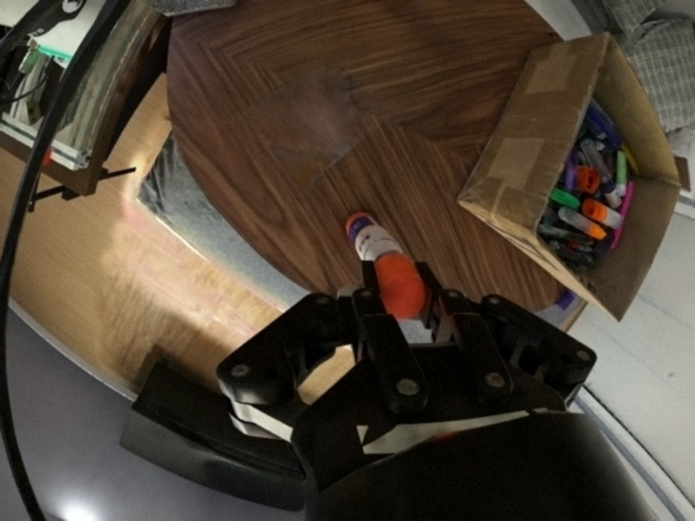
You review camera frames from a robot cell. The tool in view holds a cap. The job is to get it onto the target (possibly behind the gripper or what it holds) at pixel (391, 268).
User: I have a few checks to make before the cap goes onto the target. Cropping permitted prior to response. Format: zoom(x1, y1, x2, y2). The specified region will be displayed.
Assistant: zoom(350, 220, 450, 320)
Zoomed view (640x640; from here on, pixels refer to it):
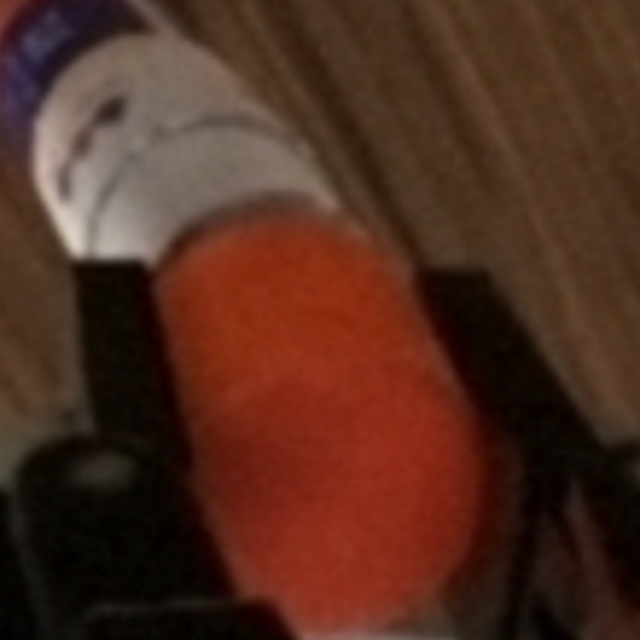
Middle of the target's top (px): (264, 310)
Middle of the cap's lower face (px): (274, 355)
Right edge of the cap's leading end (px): (420, 353)
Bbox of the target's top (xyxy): [139, 189, 384, 424]
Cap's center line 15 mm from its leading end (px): (305, 440)
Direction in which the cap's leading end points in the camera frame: [-0.04, -0.42, 0.91]
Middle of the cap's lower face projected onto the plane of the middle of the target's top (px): (246, 316)

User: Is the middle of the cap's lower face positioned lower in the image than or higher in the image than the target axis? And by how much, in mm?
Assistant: Lower, 0.5 mm

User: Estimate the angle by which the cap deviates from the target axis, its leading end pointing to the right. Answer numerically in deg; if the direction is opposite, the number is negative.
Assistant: 6

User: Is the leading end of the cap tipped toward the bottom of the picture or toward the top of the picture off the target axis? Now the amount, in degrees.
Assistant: Up, 3°
